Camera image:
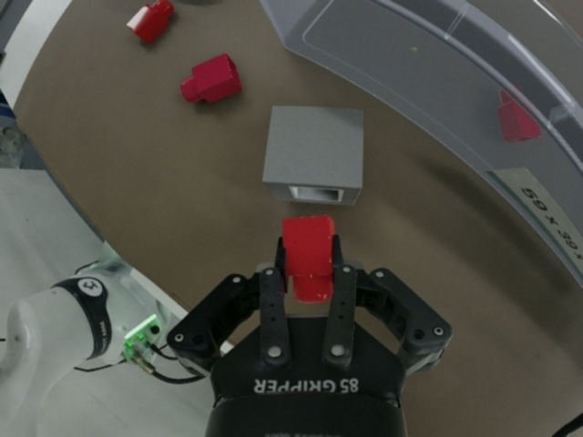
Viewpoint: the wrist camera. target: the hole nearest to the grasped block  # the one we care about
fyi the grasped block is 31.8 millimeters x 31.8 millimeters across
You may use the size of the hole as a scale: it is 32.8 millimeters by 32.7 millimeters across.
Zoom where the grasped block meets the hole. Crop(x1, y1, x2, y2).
crop(190, 110, 390, 310)
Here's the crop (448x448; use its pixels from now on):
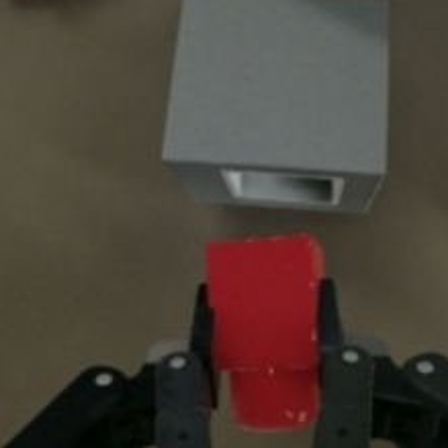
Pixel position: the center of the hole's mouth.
[283, 188]
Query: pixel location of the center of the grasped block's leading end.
[267, 246]
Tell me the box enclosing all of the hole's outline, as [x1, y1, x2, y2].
[227, 172, 337, 203]
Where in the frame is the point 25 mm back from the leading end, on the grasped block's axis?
[271, 325]
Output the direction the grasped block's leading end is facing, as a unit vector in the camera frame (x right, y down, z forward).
[-0.04, -0.98, 0.18]
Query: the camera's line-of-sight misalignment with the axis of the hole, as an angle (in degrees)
77
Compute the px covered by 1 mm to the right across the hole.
3.1
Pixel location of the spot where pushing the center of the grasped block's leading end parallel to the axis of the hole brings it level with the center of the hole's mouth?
[272, 186]
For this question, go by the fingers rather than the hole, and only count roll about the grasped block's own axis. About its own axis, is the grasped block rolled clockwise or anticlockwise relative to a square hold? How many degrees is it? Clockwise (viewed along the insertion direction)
9 deg anticlockwise
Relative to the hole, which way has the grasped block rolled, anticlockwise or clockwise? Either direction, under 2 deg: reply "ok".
anticlockwise
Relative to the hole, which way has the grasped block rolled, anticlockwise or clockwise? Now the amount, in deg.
8 deg anticlockwise
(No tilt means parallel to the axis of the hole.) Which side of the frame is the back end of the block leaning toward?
Right
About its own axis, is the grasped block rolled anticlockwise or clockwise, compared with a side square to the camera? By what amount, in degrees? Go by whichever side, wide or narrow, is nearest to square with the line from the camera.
11 deg anticlockwise
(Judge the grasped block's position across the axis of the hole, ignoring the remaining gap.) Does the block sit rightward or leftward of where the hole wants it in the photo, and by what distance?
Leftward, 3.7 mm
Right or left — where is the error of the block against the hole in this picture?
Left
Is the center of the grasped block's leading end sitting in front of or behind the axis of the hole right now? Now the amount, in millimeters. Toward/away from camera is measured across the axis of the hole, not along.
Can't tell exactly from this view: somewhere between 11.0 mm in front and 2.0 mm behind. A closer look or another angle would help.
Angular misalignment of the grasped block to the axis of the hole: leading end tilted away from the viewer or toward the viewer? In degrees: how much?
2 deg away
